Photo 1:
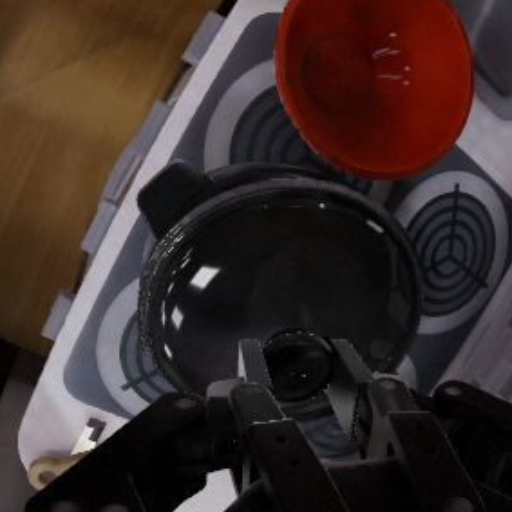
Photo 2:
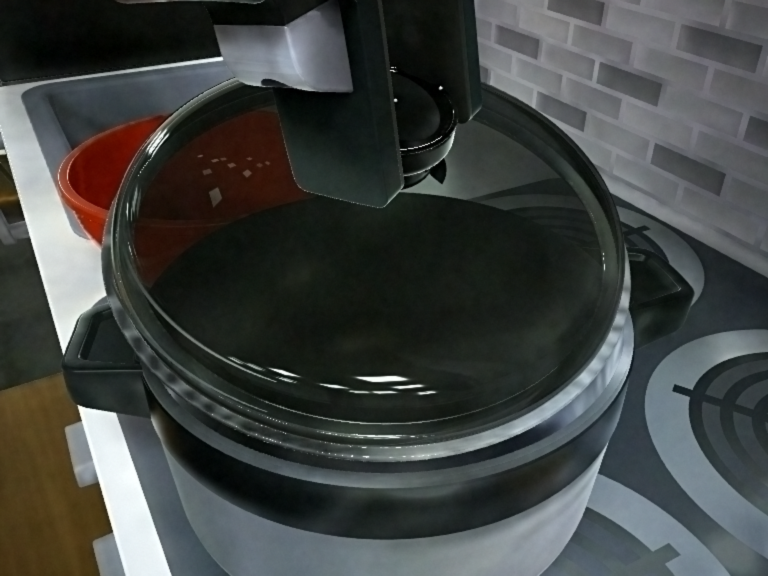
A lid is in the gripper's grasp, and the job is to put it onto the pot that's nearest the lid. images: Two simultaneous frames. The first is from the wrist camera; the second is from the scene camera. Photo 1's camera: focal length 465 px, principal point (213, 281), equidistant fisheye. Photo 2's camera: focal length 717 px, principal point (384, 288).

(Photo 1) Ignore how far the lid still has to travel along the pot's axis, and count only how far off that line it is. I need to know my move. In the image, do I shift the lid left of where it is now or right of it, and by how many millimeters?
Right of it, 1 mm

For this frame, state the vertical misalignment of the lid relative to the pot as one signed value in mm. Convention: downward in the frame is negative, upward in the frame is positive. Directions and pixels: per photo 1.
+1 mm

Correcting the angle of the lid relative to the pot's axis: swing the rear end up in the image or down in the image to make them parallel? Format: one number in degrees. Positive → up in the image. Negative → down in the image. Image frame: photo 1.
12.0

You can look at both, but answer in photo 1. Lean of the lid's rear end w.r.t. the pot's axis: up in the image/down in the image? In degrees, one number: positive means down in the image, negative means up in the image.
12.0
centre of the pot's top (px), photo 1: (273, 301)
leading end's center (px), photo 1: (284, 316)
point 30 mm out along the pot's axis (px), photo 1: (295, 329)
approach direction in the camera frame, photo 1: [-0.18, -0.34, 0.92]
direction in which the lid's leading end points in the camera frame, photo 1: [0.00, -0.53, 0.85]
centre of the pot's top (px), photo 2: (377, 297)
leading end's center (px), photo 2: (372, 232)
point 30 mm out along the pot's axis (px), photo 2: (377, 189)
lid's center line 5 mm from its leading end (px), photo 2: (373, 217)
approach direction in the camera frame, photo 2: [0.00, 0.84, 0.55]
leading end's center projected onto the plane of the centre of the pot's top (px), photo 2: (372, 298)
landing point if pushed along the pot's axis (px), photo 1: (271, 299)

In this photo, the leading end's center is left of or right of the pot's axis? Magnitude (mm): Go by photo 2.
1 mm left
